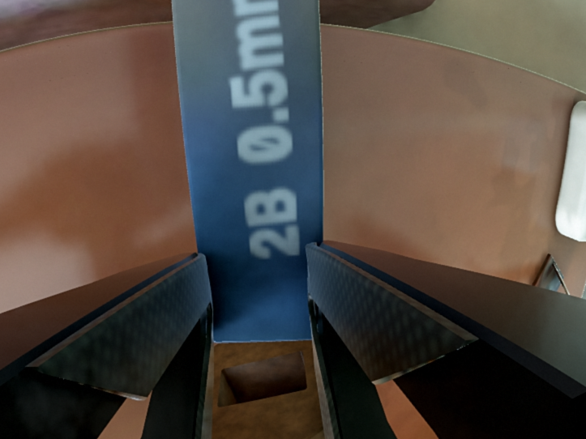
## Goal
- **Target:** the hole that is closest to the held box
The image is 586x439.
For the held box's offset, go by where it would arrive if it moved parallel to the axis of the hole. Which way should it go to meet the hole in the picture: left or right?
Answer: Left
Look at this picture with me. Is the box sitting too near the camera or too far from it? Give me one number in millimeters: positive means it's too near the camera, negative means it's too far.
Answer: +6.0 mm
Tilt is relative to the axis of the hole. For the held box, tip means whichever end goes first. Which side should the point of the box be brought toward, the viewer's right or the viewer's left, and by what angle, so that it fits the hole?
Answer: The viewer's right, 14°
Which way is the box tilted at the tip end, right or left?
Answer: Left
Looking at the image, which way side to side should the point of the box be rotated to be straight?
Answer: Right
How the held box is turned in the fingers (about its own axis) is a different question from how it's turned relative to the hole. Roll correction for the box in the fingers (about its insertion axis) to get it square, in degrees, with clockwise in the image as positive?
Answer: -2°
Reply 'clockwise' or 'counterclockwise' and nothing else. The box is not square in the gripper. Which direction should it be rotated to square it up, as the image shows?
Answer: counterclockwise
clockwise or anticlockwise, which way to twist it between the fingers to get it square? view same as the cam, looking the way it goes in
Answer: anticlockwise
